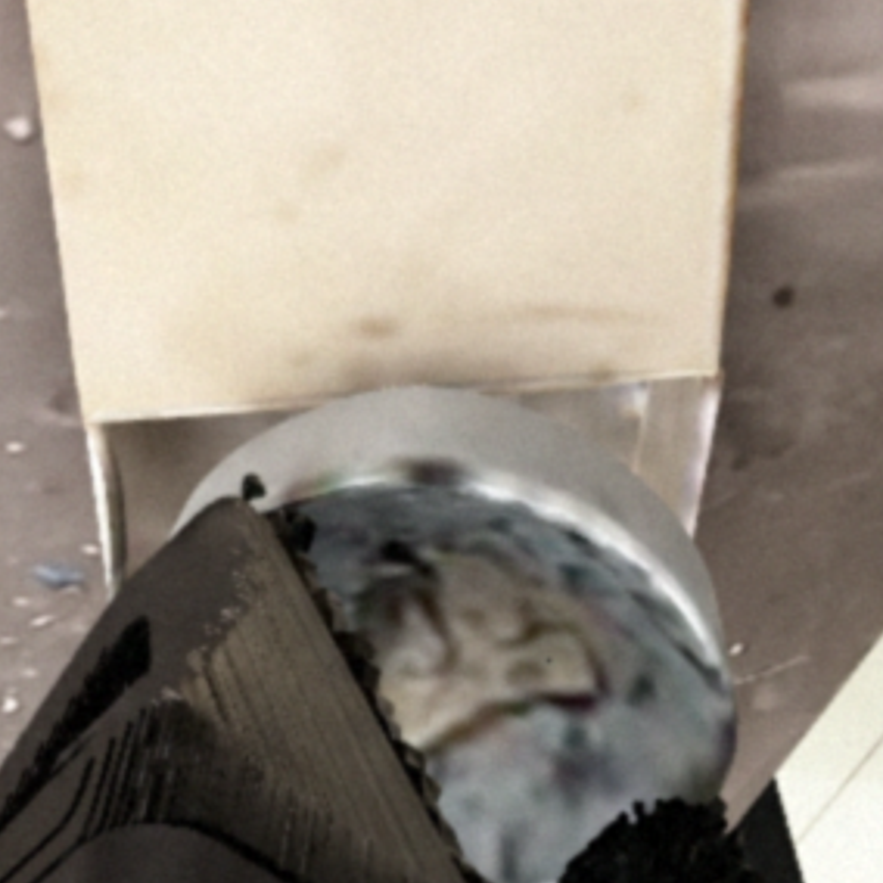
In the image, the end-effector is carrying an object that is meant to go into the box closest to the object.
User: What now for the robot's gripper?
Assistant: Swing the object's back end 12 deg right and 11 deg farther from the camera, pivoting on its leading end. Shift the object 3.8 mm left and 8.5 mm farther from the camera. Then guide it straight in.

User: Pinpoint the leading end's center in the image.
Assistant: (452, 618)

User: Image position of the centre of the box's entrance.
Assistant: (403, 595)

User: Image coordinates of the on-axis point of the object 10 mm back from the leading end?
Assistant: (441, 699)

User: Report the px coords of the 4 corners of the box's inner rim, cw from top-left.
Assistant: (101, 419), (705, 376), (643, 736), (143, 785)

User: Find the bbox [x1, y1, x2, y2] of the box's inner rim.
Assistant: [101, 376, 705, 785]

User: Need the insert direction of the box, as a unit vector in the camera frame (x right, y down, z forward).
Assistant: [-0.18, -0.81, 0.56]

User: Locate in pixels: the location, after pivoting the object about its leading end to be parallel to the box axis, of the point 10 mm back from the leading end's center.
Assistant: (469, 711)

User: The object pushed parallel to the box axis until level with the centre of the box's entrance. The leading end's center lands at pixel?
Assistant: (435, 528)

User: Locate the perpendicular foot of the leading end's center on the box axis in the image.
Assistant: (419, 684)
